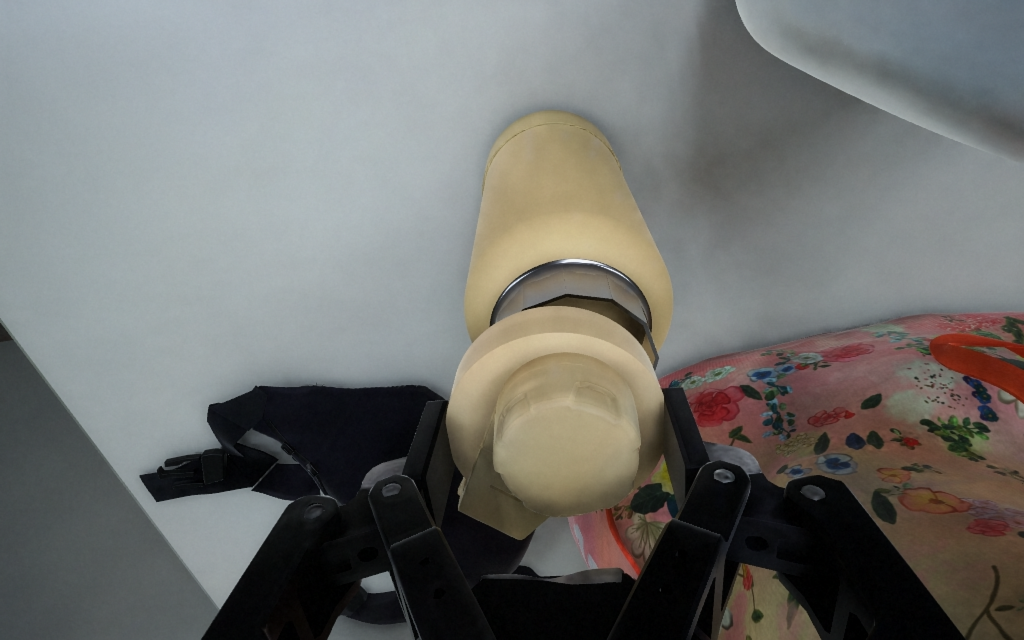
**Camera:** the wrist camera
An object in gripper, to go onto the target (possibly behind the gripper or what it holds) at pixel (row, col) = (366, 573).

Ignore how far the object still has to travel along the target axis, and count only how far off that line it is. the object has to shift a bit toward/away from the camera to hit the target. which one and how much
away, 3.5 mm

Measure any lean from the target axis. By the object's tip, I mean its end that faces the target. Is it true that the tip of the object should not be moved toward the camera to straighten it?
No

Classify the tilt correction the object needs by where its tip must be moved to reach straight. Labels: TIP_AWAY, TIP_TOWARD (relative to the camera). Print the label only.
TIP_TOWARD

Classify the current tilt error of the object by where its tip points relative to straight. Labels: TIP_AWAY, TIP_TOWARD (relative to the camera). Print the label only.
TIP_AWAY

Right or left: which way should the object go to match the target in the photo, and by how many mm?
Right, 8.1 mm

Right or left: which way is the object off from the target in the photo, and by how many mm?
Left, 8.1 mm

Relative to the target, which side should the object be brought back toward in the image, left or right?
Right
